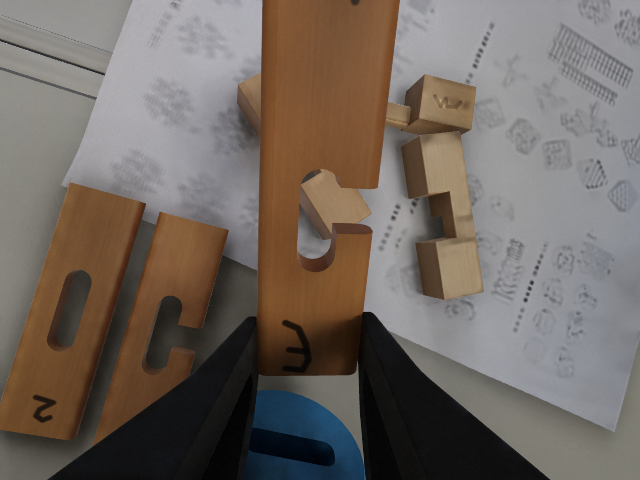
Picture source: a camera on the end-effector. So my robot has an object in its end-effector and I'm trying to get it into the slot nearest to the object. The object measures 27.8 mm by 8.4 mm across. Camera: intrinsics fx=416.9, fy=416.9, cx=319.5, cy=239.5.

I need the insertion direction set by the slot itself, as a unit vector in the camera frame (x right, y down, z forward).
[-0.33, 0.89, 0.31]
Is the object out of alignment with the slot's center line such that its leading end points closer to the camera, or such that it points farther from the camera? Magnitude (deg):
4° farther
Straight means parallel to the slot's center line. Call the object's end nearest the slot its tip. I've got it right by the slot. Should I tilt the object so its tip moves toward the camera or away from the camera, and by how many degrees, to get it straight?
Tip toward the camera, 4°
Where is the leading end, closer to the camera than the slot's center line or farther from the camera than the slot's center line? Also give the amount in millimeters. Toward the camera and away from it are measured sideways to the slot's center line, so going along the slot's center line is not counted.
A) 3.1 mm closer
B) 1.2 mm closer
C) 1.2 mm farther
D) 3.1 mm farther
B
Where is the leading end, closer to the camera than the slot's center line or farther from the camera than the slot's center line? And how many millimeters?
1.2 mm closer
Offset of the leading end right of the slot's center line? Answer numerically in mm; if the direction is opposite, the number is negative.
-4.7
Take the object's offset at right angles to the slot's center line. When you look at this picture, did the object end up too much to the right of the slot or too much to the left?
left
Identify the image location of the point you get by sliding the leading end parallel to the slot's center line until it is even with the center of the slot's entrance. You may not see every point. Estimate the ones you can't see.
x=275, y=442
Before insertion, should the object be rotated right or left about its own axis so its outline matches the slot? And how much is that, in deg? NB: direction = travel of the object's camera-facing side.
1° left
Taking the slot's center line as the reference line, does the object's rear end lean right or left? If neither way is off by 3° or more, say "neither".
Left
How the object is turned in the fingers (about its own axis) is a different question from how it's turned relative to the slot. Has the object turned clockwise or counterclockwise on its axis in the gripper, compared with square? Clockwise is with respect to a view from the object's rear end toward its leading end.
Counterclockwise
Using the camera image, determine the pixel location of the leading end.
x=306, y=365
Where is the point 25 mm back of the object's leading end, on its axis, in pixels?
x=312, y=284
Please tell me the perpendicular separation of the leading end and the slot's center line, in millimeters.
4.8
